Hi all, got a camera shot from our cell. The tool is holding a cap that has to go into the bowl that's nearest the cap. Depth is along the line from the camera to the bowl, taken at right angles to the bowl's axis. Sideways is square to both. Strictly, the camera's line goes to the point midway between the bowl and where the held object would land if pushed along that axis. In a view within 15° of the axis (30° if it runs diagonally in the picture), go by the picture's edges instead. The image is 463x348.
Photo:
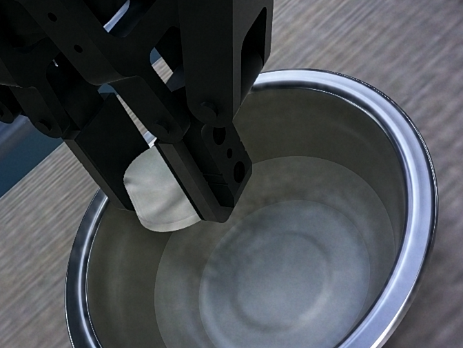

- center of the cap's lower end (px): (181, 201)
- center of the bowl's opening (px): (225, 217)
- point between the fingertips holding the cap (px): (174, 182)
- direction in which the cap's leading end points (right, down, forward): [0.32, 0.82, 0.48]
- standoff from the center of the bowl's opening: 10.4 mm
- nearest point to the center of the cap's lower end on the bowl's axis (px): (211, 200)
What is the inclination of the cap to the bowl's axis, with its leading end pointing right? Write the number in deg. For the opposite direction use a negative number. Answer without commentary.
-16
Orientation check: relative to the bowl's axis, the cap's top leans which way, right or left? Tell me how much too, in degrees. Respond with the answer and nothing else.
16° right
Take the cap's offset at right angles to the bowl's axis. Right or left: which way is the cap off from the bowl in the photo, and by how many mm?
Left, 7.4 mm
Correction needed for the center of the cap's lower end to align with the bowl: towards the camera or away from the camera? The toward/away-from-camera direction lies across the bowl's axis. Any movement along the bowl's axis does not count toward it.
towards
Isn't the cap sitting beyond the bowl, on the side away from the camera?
Yes
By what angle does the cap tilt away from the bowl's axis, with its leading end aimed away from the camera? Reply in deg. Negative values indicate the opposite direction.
-9
